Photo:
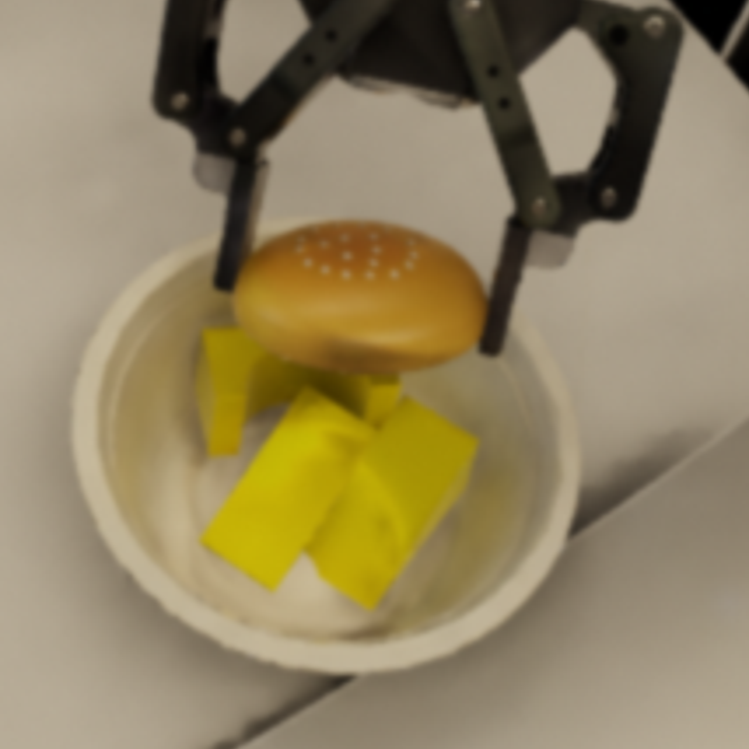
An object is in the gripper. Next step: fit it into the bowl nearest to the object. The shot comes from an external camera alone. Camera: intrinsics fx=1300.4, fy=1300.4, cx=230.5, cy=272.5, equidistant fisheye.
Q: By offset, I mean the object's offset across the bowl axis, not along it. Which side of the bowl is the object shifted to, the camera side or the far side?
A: The far side, 21.3 mm.
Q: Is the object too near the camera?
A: No
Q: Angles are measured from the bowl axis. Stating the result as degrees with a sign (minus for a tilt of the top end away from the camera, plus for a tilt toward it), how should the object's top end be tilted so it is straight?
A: +25°
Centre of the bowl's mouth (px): (332, 421)
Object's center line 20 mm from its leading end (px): (364, 249)
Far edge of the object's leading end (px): (391, 260)
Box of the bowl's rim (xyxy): [97, 233, 556, 643]
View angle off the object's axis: 62°
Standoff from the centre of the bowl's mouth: 27.3 mm
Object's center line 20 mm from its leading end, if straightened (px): (373, 272)
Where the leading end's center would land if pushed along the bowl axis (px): (342, 361)
